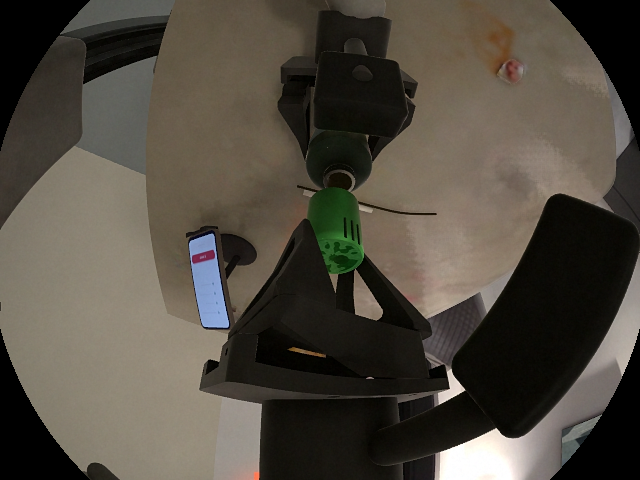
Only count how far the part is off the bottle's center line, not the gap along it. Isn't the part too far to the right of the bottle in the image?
No
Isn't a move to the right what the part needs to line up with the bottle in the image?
Yes
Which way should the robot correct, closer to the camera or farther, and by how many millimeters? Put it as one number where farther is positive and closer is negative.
-2 mm
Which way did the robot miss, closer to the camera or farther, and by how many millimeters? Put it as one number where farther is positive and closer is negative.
+2 mm
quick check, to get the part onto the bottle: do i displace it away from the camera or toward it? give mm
toward the camera, 2 mm
